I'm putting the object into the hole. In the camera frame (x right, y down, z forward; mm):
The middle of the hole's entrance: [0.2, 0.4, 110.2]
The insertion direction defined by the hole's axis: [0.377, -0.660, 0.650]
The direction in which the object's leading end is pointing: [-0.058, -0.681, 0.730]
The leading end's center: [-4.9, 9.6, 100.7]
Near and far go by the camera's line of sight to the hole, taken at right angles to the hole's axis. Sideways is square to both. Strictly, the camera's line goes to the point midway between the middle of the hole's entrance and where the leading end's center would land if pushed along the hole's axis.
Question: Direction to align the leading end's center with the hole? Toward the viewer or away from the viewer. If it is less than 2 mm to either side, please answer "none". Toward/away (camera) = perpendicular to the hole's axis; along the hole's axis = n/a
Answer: none
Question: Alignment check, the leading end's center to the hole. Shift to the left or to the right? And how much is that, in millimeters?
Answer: Left, 0.2 mm
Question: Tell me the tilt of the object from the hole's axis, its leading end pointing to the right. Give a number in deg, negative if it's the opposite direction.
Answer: -23
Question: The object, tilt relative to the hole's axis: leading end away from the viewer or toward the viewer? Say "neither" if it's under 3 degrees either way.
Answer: Away
